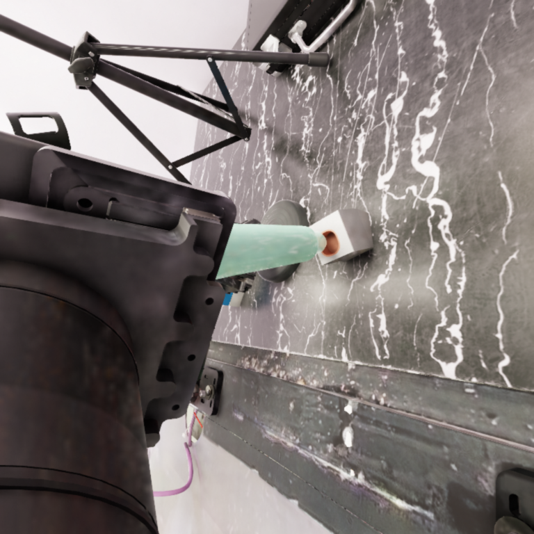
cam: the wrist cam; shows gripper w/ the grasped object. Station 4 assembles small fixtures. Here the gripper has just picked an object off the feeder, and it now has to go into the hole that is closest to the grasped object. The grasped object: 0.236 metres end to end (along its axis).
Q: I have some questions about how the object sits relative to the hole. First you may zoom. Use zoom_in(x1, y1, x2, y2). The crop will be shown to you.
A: zoom_in(240, 210, 340, 310)
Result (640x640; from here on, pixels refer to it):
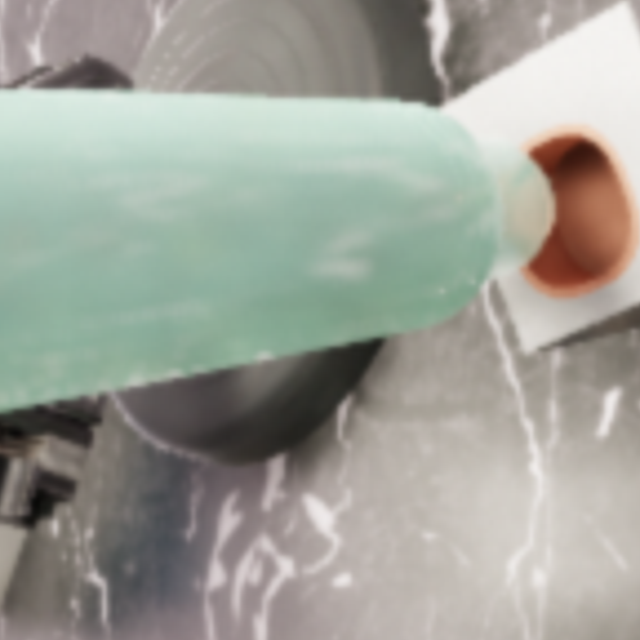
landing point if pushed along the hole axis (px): (519, 206)
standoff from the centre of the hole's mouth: 0.0028 m
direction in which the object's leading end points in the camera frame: [0.55, -0.10, 0.83]
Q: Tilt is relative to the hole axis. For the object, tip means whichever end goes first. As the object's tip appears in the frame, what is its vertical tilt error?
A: Tip tilted down
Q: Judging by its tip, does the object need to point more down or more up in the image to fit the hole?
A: up
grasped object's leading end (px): (507, 207)
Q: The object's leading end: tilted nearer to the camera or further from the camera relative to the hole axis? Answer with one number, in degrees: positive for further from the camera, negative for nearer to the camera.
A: 13
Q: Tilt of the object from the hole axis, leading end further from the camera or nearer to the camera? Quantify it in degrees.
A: 13 deg further
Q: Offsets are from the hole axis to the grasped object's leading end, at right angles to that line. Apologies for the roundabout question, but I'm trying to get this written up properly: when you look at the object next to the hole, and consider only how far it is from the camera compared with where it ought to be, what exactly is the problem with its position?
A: It's too far from the camera
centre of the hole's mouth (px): (566, 211)
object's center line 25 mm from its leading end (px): (435, 213)
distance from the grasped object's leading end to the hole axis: 0.0089 m
